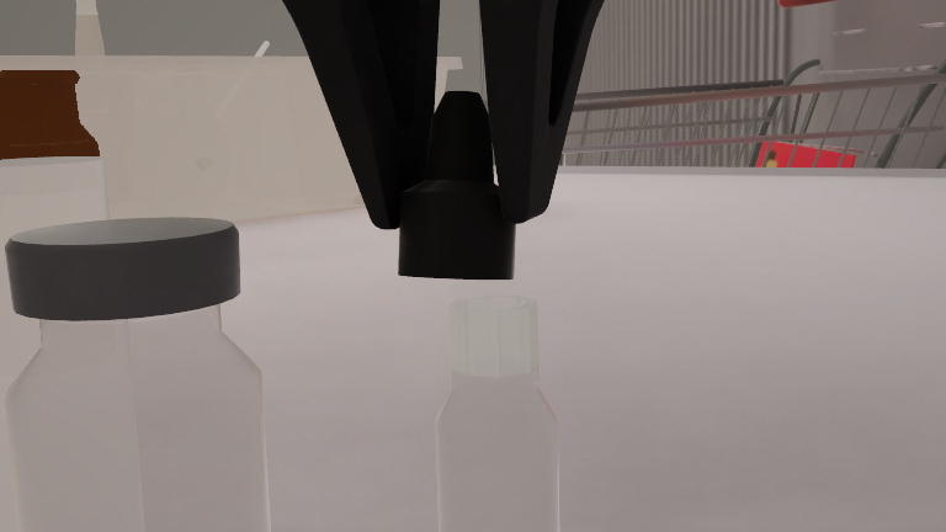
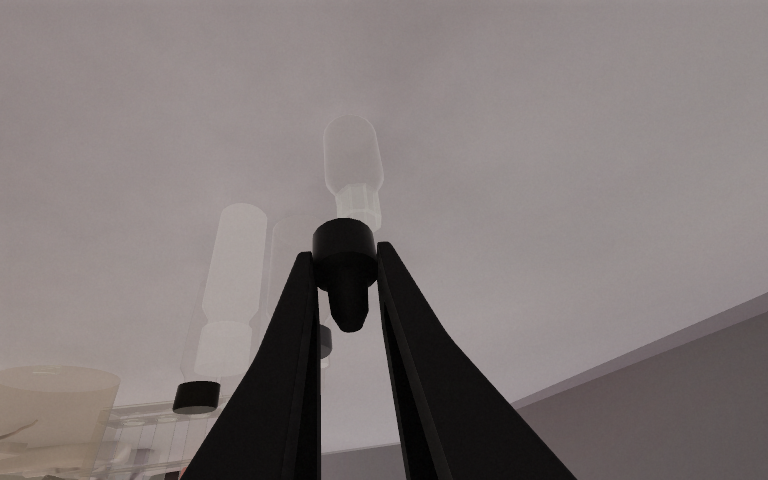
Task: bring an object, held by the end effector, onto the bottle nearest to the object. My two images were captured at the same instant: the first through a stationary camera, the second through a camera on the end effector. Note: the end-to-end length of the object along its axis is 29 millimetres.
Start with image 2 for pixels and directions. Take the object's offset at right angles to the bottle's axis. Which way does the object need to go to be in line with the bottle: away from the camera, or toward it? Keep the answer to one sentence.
It needs to go toward the camera.
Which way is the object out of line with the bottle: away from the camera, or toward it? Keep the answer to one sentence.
It is out of line away from the camera.
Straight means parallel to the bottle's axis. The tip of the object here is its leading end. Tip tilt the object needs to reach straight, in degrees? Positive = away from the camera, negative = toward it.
-9°
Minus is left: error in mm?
-5.4 mm
